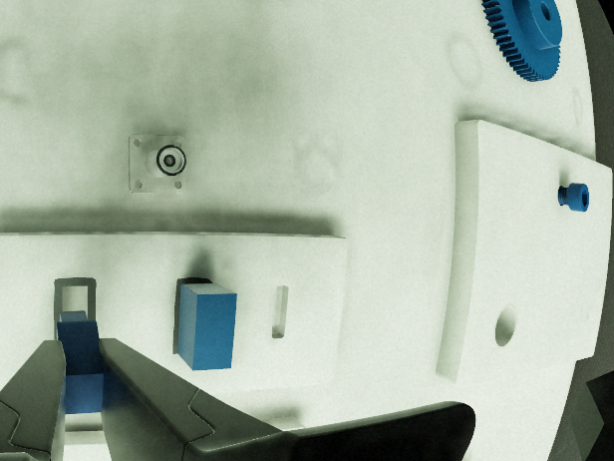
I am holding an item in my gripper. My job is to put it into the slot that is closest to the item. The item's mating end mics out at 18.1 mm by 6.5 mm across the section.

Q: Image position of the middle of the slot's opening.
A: [74, 318]
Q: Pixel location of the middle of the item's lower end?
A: [72, 343]
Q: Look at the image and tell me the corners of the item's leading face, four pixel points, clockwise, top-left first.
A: [59, 311], [85, 310], [85, 373], [61, 374]
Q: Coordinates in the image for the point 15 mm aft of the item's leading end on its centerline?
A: [78, 370]
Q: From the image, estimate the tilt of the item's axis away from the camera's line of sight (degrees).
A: 26 degrees
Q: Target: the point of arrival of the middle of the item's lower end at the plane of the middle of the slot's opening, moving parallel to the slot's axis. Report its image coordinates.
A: [69, 328]
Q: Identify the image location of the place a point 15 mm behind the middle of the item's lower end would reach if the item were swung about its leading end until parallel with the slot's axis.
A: [77, 362]
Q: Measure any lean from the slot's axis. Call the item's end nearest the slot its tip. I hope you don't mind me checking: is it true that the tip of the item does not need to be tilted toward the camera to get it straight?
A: Yes
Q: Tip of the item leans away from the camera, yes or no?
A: No
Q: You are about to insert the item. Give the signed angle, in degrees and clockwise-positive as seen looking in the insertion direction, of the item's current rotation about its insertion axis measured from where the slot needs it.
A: -2°
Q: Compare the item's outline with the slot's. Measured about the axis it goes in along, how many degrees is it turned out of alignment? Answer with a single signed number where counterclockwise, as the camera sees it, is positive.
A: +2 degrees
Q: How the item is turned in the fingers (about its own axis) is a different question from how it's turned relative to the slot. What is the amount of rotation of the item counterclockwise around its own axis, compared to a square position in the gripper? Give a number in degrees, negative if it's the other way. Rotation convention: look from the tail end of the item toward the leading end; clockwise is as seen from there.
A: 1
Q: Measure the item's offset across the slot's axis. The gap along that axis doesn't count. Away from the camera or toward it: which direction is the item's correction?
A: Toward the camera.
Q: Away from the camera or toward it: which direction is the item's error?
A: Away from the camera.
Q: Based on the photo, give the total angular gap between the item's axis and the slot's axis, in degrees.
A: 8 degrees
